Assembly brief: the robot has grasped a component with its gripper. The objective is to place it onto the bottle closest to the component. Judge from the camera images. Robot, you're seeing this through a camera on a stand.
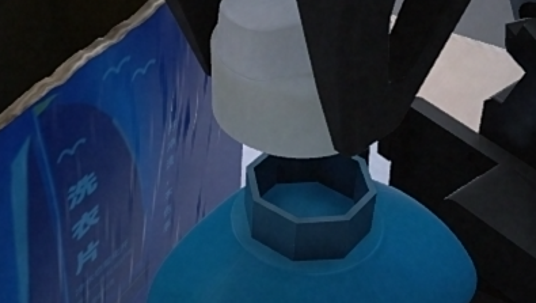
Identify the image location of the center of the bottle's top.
(310, 179)
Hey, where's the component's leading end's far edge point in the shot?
(301, 58)
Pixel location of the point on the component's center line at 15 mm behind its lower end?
(301, 36)
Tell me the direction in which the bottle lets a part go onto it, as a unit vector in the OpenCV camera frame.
[0.01, 0.78, 0.62]
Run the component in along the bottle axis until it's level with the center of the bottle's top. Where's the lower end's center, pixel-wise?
(289, 184)
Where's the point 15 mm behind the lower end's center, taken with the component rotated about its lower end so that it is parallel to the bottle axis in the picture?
(302, 36)
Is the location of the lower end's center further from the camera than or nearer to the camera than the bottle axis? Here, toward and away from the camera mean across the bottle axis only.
nearer
